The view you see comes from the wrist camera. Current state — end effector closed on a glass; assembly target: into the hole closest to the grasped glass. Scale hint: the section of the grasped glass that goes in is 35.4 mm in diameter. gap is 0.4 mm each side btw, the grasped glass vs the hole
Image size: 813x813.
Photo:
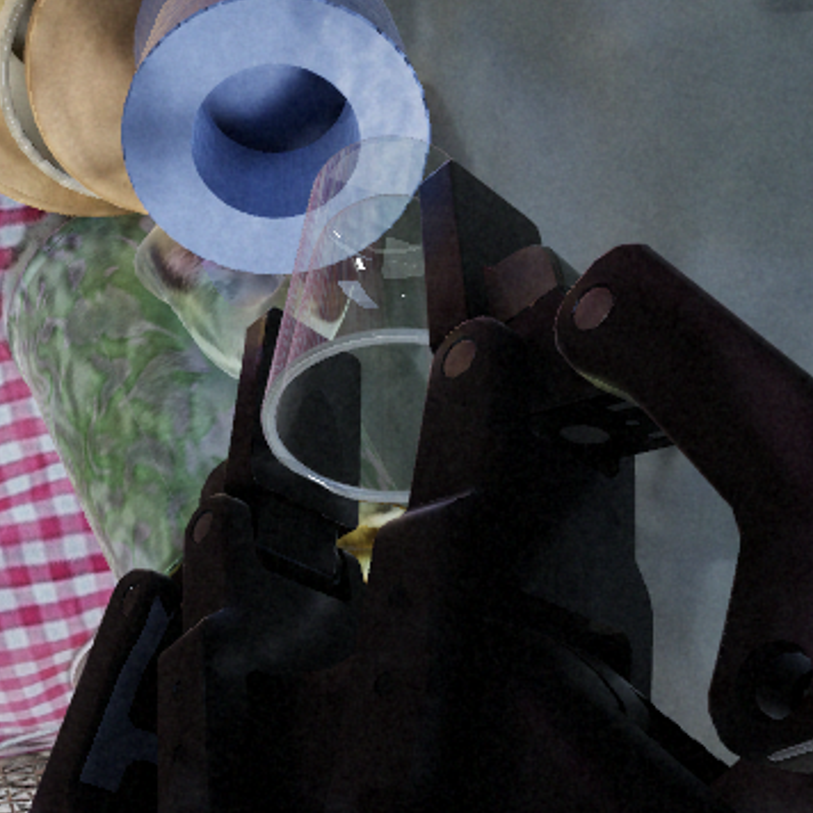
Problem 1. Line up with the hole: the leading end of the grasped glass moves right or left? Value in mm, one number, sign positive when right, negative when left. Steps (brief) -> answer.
Leading end at (390, 197), hole at (275, 144)
Gap along the axis ≈ 24.1 mm
Pushed straight in, it lands at (377, 144)
Its miss has a component of 100.5 px right
Scale that way ≈ 4.7 px/mm
Offset = 100.5 / 4.7 = 21.4 mm
Final answer: -21.4

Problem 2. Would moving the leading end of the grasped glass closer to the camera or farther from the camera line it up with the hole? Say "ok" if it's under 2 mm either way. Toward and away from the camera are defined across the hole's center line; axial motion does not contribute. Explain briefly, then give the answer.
Leading end at (390, 197), hole at (275, 144)
Gap along the axis ≈ 24.1 mm
Pushed straight in, it lands at (377, 144)
Its miss has a component of 14.1 px farther from the camera
Scale that way ≈ 4.26 px/mm
Offset = 14.1 / 4.26 = 3.3 mm
Final answer: closer

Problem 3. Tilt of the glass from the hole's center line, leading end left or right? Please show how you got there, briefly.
Leading end at (390, 197)
50 mm back along its center line: (395, 396)
If it were straight, that would be at (431, 360)
The difference has a component of 40.0 px left
At about 6.87 px/mm, that's 40.0 / 6.87 = 5.8 mm
Its back end leans asin(5.8 / 50) = 7° that way, so its leading end points right
Final answer: right

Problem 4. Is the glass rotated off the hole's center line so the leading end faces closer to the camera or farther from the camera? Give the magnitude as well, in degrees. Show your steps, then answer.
Leading end at (390, 197)
50 mm back along its center line: (395, 396)
If it were straight, that would be at (431, 360)
The difference has a component of 33.4 px farther from the camera
At about 5.17 px/mm, that's 33.4 / 5.17 = 6.5 mm
Its back end leans asin(6.5 / 50) = 7° that way, so its leading end points closer to the camera
Final answer: 7° closer
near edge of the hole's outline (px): (263, 64)
